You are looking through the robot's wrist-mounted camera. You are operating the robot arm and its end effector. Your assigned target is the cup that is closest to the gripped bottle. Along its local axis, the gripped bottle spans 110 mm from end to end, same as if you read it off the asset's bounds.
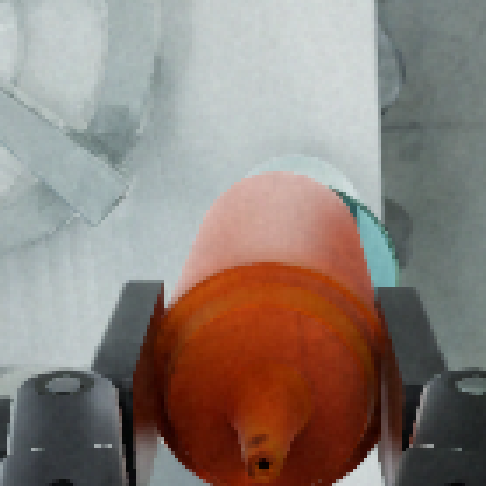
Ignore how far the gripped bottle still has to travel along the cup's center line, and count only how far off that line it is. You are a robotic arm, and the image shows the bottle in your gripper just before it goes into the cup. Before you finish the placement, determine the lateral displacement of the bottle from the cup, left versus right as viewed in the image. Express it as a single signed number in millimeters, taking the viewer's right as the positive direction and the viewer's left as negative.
-5 mm

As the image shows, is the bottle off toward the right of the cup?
No

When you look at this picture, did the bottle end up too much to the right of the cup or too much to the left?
left

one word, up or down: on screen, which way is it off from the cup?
up
